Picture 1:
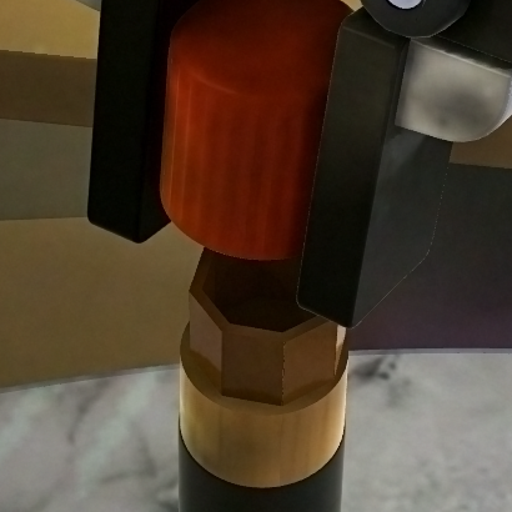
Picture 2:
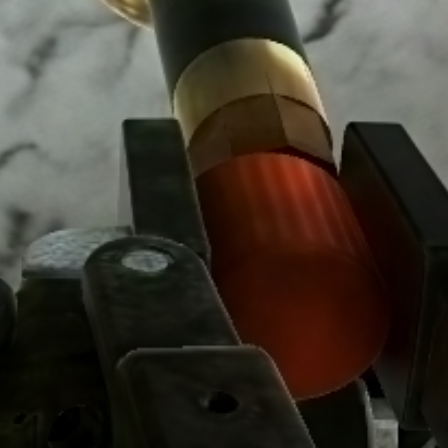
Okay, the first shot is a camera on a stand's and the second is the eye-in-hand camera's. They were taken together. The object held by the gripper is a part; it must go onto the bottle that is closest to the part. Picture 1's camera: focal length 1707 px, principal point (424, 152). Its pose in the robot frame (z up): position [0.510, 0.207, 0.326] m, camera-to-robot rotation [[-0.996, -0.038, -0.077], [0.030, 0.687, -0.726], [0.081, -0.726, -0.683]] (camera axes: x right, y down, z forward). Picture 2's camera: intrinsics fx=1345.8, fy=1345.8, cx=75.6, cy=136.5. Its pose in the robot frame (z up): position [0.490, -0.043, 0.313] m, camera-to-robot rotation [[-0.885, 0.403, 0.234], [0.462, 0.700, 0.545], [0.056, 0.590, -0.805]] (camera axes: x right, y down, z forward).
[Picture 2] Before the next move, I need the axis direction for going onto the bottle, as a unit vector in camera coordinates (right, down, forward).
[-0.06, -0.59, 0.81]
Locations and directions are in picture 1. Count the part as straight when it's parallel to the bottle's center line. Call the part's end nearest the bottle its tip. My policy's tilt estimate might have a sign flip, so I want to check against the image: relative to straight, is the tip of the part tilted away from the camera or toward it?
The tip is tilted toward the camera.
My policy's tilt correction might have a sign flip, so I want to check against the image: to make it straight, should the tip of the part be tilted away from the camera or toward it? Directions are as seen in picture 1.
The tip should be tilted away from the camera.
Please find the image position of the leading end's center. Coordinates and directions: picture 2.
(260, 229)
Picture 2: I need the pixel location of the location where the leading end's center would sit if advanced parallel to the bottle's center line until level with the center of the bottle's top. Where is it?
(248, 181)
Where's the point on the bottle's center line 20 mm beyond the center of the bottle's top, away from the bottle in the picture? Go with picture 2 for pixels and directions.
(303, 309)
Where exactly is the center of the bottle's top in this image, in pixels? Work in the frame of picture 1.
(269, 280)
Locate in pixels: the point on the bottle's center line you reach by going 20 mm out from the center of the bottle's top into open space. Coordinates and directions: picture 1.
(273, 156)
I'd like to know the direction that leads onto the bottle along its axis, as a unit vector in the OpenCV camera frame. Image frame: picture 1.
[-0.08, 0.73, 0.68]
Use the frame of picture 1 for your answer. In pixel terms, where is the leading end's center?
(259, 192)
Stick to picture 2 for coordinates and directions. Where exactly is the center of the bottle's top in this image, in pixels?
(274, 203)
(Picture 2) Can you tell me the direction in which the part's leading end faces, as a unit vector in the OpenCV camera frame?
[-0.04, -0.53, 0.85]
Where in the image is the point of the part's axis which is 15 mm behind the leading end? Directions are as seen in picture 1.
(264, 88)
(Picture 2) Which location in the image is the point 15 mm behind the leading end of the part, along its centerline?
(281, 305)
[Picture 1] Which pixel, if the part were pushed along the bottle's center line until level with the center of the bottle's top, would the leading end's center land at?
(257, 248)
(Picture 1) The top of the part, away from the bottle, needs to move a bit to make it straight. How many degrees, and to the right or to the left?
2° to the left
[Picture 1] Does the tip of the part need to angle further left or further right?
Further right
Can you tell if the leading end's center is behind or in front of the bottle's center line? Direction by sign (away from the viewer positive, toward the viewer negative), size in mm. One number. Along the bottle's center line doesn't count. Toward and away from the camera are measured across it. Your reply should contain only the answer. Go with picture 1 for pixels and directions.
+5.0
